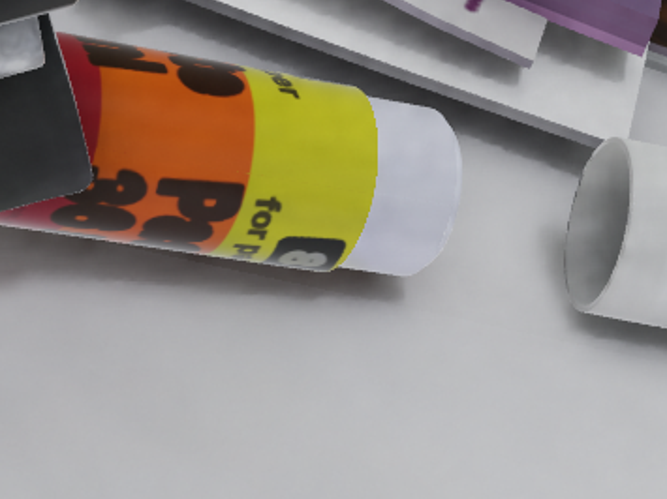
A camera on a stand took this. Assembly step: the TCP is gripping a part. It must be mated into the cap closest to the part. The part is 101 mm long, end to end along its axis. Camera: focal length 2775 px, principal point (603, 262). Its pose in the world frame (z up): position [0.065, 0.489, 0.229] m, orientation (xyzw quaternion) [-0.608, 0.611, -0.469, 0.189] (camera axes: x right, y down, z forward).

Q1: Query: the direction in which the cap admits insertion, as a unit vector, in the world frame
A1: [0.00, -1.00, 0.00]

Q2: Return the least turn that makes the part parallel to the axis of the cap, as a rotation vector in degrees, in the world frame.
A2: [-4, 0, -10]

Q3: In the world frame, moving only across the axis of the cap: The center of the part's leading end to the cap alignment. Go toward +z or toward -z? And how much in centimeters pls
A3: -z, 0.04 cm

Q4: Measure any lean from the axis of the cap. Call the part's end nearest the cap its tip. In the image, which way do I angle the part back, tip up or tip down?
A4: Tip down

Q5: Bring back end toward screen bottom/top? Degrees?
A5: Toward screen top, 2°

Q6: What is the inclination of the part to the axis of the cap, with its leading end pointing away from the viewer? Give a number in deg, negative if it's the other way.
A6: 10

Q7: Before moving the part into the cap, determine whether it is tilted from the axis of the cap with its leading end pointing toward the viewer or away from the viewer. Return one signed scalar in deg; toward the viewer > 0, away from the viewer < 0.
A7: -10

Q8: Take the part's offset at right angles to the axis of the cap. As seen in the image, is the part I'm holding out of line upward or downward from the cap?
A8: downward

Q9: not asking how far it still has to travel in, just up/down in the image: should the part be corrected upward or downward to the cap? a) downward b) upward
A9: b

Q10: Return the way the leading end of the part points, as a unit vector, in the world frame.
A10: [0.17, -0.98, -0.06]

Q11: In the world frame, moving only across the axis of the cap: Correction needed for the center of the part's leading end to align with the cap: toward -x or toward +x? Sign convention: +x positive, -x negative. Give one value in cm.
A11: 0.20

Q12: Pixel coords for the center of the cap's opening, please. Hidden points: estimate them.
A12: (597, 223)

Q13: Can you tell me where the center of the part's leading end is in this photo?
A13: (427, 193)

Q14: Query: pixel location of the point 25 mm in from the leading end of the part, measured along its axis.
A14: (282, 169)

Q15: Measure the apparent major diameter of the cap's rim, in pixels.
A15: 165 px

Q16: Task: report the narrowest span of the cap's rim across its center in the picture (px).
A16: 56 px

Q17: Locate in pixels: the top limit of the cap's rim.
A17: (613, 141)

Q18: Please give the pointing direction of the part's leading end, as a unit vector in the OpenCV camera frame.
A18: [0.85, 0.13, 0.50]

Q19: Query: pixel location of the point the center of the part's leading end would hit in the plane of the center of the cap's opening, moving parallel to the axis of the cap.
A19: (600, 228)

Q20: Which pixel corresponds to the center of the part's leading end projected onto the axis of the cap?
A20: (425, 189)

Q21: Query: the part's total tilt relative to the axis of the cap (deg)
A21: 10 degrees
